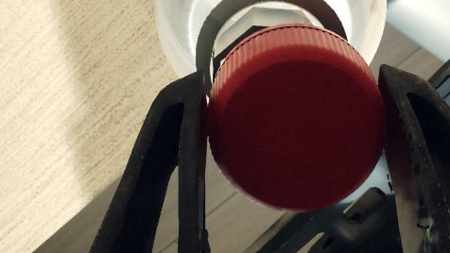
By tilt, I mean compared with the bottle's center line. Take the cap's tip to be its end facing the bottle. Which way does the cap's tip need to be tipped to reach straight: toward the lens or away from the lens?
Toward the lens, by 4°.
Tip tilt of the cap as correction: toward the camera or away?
As correction, the tip should be tilted 4° toward the camera.
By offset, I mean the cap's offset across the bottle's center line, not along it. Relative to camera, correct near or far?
Near
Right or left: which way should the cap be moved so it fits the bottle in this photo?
left
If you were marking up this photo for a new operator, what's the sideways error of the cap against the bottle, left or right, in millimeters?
Right, 3.4 mm
